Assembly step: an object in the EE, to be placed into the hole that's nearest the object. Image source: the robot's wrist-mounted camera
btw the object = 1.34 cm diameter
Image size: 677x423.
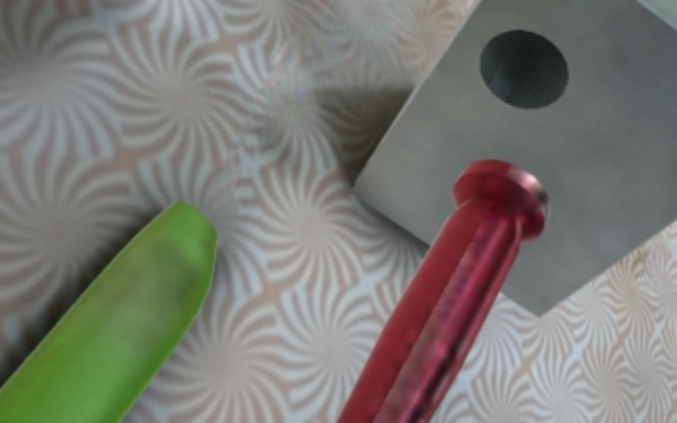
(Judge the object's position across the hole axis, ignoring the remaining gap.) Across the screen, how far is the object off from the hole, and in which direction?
5 mm to the right

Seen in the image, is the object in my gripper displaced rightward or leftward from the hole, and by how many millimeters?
Rightward, 5 mm

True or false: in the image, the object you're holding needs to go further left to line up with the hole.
True

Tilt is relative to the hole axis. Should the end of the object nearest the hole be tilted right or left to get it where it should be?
left

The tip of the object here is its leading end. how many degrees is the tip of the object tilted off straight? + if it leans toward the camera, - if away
+5°

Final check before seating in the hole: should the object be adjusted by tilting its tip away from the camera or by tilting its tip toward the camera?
It should be adjusted by tilting its tip 5° away from the camera.
